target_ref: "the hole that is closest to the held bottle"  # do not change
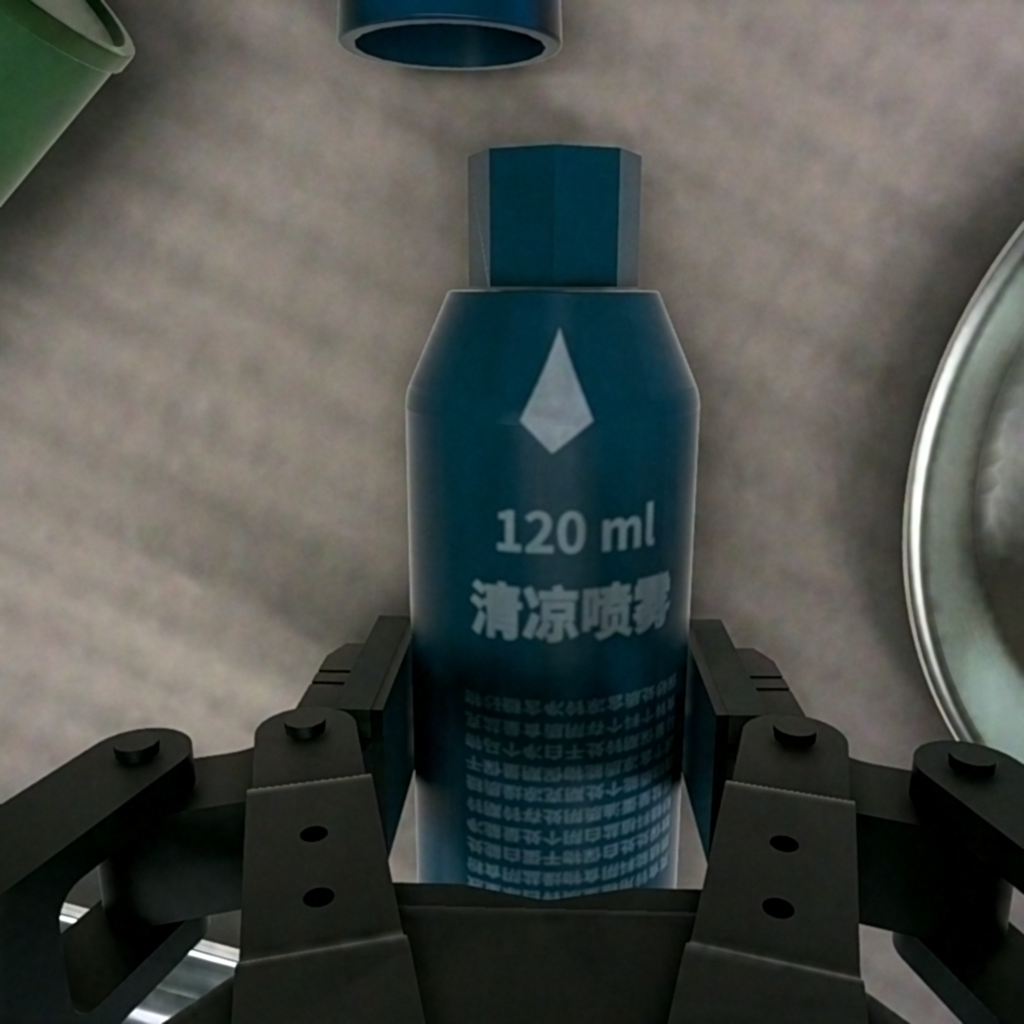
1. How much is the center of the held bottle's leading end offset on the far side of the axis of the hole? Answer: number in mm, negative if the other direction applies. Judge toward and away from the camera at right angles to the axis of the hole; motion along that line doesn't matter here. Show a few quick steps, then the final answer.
Leading end at (554, 156), hole at (450, 47)
Gap along the axis ≈ 13.1 mm
Pushed straight in, it lands at (556, 51)
Its miss has a component of 2.4 px away from the camera
Scale that way ≈ 1.74 px/mm
Offset = 2.4 / 1.74 = 1.4 mm
Answer: 1.4

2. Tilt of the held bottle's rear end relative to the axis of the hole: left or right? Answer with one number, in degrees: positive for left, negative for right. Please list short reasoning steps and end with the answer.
Leading end at (554, 156)
50 mm back along its center line: (550, 512)
If it were straight, that would be at (547, 512)
The difference has a component of 2.9 px right
At about 6.71 px/mm, that's 2.9 / 6.71 = 0.4 mm
Its rear end leans asin(0.4 / 50) = 0° that way
Answer: 0

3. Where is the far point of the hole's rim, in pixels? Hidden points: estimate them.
(455, 67)

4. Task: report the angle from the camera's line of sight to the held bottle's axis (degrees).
83°

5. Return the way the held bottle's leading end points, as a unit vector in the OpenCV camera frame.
[0.00, -0.97, -0.24]
